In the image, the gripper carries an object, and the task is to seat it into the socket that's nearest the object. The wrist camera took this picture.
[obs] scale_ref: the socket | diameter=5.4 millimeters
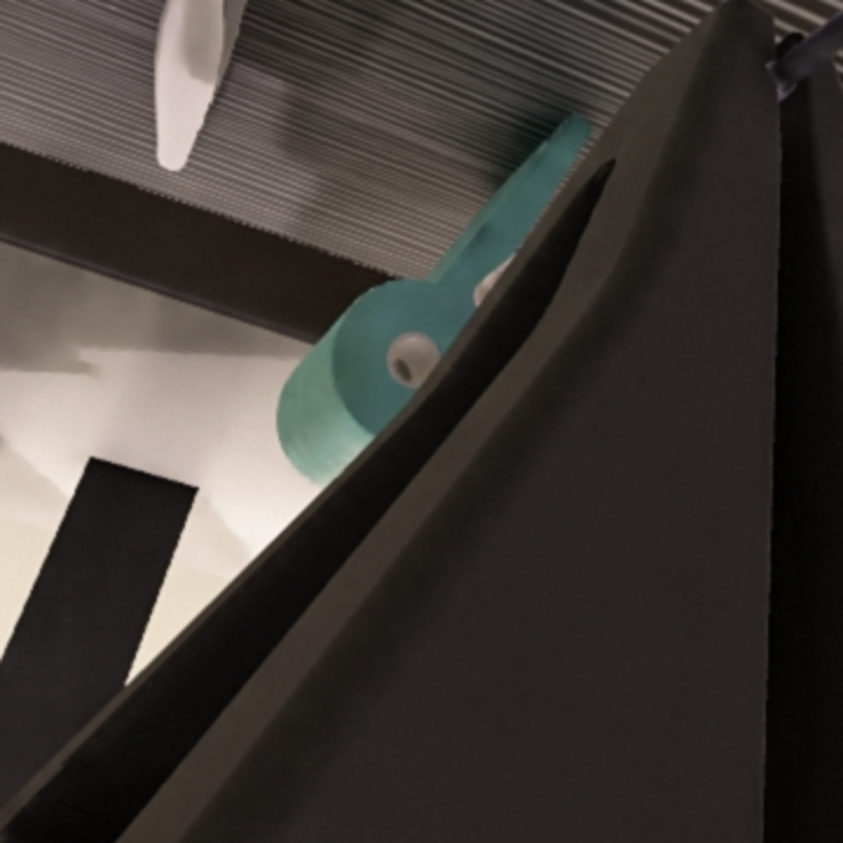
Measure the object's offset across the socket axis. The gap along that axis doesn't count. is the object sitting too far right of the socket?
yes
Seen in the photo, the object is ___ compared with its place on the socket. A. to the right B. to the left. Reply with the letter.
A
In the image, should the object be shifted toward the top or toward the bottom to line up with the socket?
Toward the bottom
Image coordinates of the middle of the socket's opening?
(413, 359)
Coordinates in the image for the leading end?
(490, 298)
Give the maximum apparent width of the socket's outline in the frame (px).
46 px
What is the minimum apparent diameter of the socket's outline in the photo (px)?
43 px
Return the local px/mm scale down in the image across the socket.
8.4
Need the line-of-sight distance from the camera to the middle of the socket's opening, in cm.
13.4 cm
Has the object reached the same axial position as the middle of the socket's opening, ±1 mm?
No
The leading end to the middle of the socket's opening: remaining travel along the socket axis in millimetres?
22.0 mm
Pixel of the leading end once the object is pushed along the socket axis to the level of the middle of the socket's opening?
(428, 348)
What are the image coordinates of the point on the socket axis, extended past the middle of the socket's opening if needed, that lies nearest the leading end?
(474, 310)
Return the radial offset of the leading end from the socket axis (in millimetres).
2.3 mm
